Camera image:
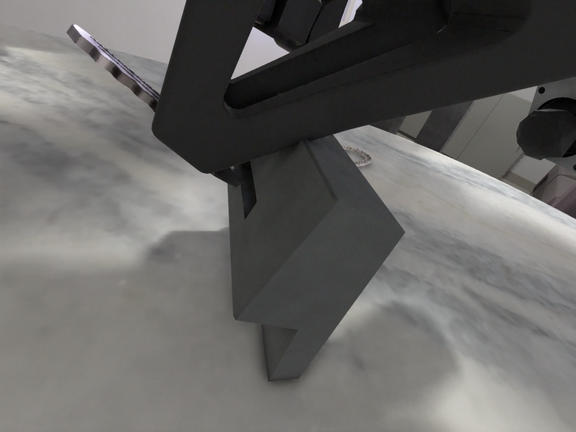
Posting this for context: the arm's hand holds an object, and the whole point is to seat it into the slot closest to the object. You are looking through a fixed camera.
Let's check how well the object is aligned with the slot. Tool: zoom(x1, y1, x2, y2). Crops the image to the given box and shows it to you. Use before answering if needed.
zoom(0, 0, 300, 300)
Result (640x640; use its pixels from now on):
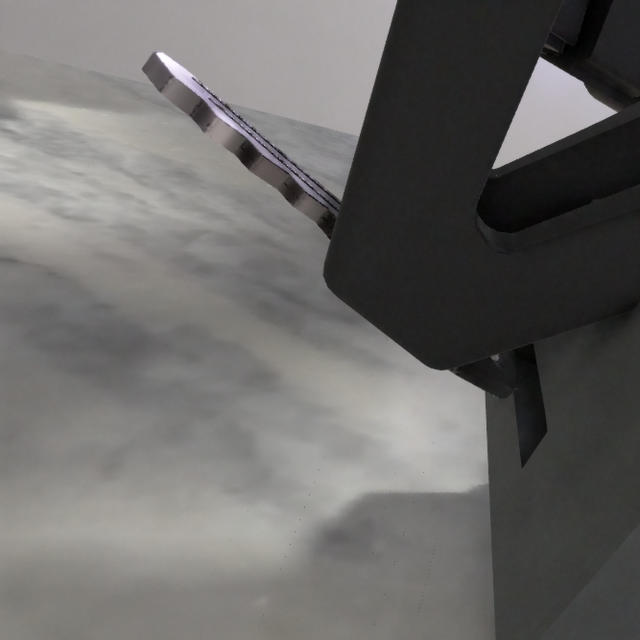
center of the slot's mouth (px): (525, 385)
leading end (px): (512, 368)
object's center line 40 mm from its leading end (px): (215, 112)
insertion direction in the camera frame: [0.82, 0.32, 0.48]
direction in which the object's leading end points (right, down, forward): [0.62, 0.53, 0.58]
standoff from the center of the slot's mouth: 2 mm
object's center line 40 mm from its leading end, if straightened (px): (164, 216)
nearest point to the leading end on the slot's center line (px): (513, 380)
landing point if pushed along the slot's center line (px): (524, 373)

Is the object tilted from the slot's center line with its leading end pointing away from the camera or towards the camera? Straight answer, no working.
away

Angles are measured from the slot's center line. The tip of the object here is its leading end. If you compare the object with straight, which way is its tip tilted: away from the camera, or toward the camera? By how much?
Away from the camera, 7 degrees

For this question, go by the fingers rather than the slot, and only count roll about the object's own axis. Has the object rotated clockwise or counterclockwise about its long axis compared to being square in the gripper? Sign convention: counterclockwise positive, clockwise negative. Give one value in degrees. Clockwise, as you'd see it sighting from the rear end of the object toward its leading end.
-2

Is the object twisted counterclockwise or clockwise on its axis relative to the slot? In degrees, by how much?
counterclockwise, 2°

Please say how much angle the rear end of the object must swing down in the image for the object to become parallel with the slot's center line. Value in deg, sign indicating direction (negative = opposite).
16

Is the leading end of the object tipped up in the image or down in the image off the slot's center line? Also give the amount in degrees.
down, 16°

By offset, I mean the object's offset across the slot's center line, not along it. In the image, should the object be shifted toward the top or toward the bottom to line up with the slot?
Toward the bottom

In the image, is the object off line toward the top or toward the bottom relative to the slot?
Toward the top

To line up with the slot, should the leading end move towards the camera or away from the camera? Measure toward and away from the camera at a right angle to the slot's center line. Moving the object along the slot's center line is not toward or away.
towards

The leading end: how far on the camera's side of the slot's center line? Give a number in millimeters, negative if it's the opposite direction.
-3
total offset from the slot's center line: 3 mm
